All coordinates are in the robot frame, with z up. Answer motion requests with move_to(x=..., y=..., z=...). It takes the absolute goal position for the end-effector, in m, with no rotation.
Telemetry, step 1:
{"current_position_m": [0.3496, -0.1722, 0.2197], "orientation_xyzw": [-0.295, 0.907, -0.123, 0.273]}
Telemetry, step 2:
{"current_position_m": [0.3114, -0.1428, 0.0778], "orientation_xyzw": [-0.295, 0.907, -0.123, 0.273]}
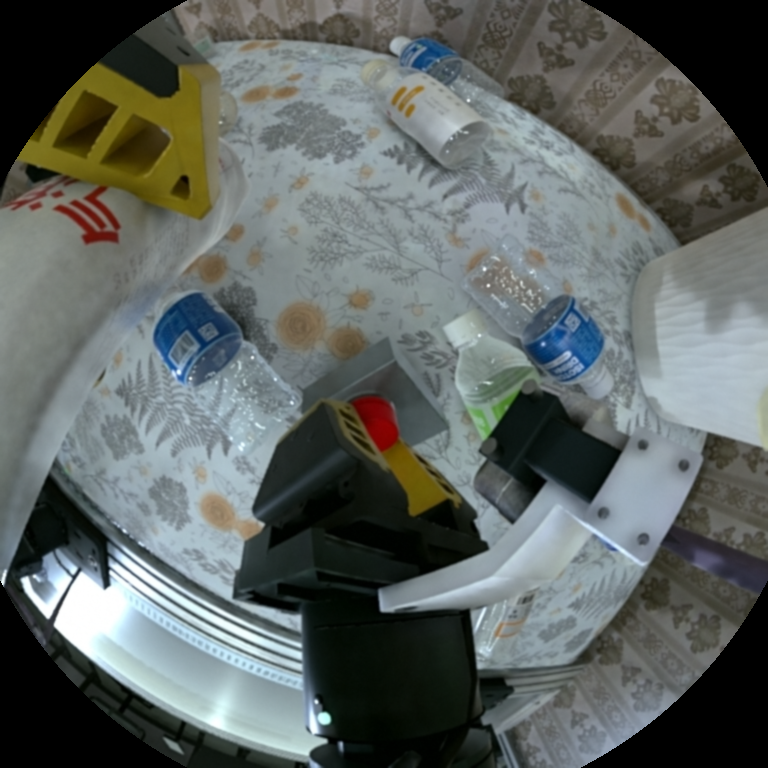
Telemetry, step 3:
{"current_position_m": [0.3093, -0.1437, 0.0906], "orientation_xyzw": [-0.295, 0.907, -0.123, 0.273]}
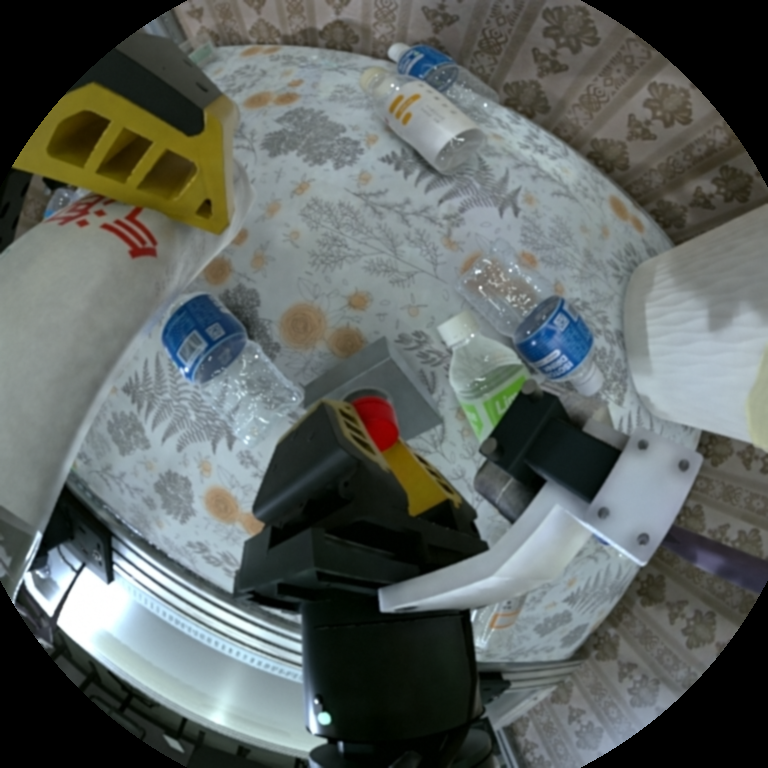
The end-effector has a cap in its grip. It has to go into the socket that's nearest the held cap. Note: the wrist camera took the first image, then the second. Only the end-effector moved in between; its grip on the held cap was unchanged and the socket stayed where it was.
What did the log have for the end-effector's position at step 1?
[0.3496, -0.1722, 0.2197]

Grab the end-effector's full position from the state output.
[0.3093, -0.1437, 0.0906]
